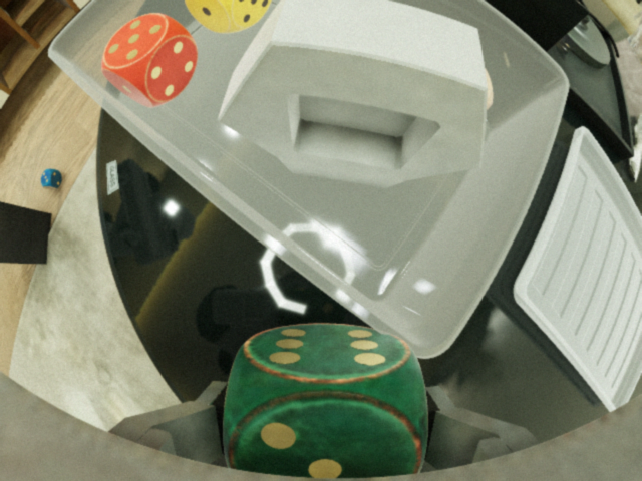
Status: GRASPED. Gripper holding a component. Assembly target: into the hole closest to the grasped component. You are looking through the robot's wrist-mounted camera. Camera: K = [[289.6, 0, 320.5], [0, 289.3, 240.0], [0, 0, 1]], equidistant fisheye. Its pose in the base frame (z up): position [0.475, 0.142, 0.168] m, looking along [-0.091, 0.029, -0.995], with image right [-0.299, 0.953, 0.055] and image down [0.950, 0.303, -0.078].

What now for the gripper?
Tilt the component's back end 7 degrees to the left and 5 degrees toward the viewer, pivoting on its leading end. Twist it 3 degrees clockwise, as seen from its back end. Shift the component 25.8 mm away from the viewer. Then push it straight in.

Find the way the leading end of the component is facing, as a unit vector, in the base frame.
[-0.96, -0.28, 0.07]

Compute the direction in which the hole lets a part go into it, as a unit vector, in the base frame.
[-0.99, -0.15, 0.00]

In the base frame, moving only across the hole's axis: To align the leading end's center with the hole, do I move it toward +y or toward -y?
+y

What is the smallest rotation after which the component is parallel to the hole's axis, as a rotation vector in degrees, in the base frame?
[1, -4, -8]

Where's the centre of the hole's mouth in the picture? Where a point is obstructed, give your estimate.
(355, 138)

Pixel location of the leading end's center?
(326, 344)

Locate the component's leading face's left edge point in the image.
(243, 338)

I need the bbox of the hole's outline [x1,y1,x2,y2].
[285, 92, 444, 171]

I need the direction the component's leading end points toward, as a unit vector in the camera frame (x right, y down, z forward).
[0.02, -1.00, 0.01]

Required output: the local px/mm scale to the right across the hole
2.5

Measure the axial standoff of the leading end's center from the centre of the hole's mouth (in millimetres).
73.5

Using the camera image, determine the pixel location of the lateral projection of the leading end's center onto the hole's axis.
(328, 326)

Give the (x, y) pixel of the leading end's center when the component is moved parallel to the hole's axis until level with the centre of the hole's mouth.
(361, 105)
